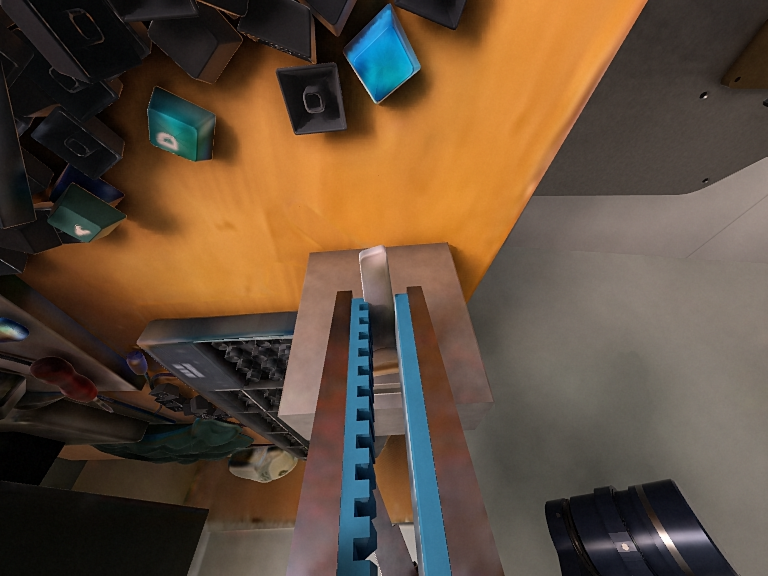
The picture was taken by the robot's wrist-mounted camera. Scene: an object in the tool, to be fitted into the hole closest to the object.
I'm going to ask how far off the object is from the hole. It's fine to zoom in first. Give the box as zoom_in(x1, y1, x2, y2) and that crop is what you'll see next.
zoom_in(280, 200, 540, 460)
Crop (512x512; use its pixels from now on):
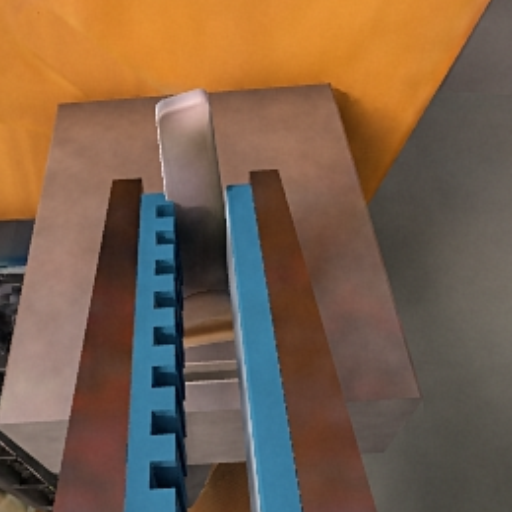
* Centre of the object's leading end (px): (211, 339)
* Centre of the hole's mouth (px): (213, 371)
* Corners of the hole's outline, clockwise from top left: (149, 367), (277, 359), (280, 376), (148, 384)
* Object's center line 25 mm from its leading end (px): (205, 271)
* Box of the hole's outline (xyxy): [148, 359, 280, 384]
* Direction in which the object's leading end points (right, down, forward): [0.05, 0.63, 0.77]
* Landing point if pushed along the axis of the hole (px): (212, 342)
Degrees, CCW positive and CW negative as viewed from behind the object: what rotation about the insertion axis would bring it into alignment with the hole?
-7°
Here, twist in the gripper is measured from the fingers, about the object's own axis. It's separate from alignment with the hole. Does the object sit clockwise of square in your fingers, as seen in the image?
No
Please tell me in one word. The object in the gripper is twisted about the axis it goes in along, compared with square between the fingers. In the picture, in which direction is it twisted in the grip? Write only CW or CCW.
CCW
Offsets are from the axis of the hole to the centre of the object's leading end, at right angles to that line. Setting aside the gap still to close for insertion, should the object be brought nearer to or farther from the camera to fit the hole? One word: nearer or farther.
nearer
